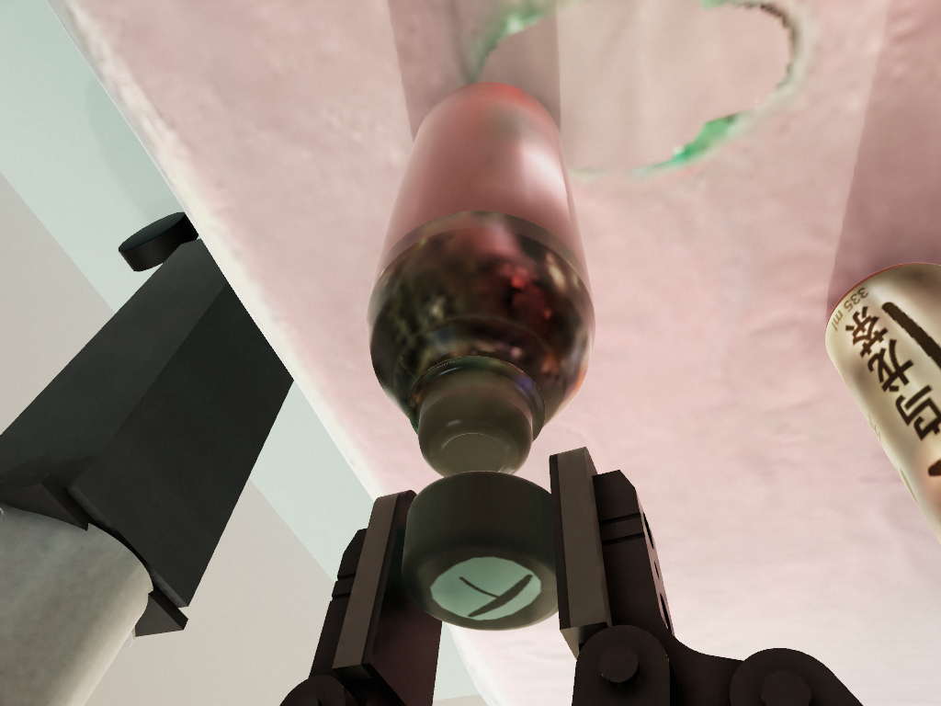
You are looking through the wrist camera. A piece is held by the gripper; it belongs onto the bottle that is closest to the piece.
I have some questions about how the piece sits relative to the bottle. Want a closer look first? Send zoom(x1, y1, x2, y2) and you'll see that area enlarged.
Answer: zoom(350, 290, 650, 590)
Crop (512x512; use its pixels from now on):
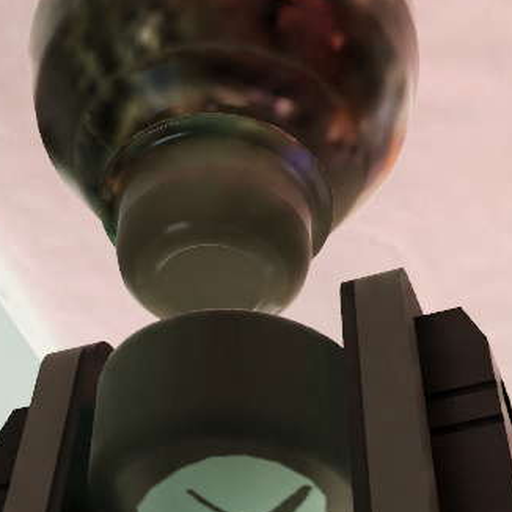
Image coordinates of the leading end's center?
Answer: (235, 389)
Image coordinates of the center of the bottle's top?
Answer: (210, 284)
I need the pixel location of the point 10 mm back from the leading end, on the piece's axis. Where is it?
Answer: (232, 467)
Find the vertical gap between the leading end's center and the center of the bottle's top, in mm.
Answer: 22 mm
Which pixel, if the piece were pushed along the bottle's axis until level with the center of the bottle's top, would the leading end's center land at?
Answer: (244, 250)
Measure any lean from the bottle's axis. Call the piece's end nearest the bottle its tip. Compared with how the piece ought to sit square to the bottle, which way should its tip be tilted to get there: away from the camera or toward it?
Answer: Away from the camera
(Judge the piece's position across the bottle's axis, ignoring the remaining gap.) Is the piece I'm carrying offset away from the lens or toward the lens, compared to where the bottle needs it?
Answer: It's offset toward the lens.
